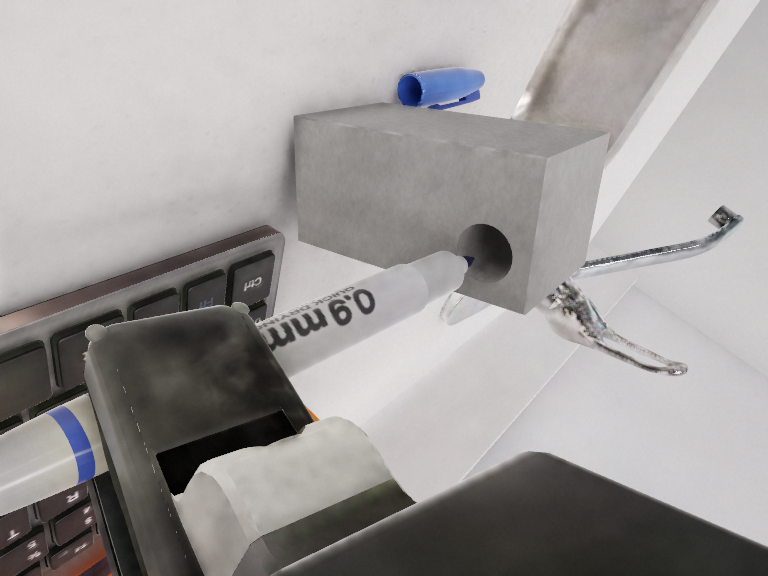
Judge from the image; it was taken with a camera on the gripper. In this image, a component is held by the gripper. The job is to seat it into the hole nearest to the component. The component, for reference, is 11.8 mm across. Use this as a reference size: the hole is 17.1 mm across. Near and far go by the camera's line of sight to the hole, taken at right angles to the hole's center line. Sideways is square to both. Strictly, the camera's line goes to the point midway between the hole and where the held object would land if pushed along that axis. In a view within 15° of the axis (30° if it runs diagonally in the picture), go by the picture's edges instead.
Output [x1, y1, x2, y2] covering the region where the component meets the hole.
[340, 150, 550, 360]
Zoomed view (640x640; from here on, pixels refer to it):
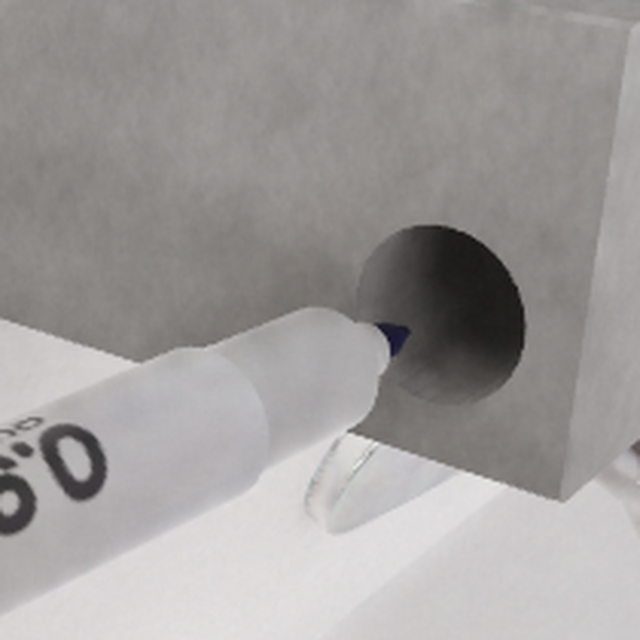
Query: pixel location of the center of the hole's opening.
(438, 316)
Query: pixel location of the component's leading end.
(407, 330)
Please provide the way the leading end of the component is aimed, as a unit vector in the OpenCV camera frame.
[0.62, -0.27, 0.74]
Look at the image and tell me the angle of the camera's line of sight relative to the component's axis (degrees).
33.0°
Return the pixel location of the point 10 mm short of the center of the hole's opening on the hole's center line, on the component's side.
(383, 349)
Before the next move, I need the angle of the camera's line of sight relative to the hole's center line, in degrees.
33.1°
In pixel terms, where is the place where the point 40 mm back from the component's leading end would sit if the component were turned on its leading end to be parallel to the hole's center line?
(126, 497)
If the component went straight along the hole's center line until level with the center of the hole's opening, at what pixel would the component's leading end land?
(451, 304)
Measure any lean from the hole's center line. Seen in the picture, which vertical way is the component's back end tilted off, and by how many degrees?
Up, 3.3°
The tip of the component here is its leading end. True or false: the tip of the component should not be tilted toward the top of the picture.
False
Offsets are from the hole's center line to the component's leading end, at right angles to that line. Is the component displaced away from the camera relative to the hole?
No
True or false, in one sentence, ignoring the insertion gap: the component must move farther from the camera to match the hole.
True, it must move farther from the camera.
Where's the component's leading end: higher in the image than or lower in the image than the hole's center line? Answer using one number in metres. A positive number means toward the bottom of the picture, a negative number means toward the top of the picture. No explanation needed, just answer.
-0.0003
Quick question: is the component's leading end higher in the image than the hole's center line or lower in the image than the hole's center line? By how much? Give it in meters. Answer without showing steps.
higher, 0.0003 m
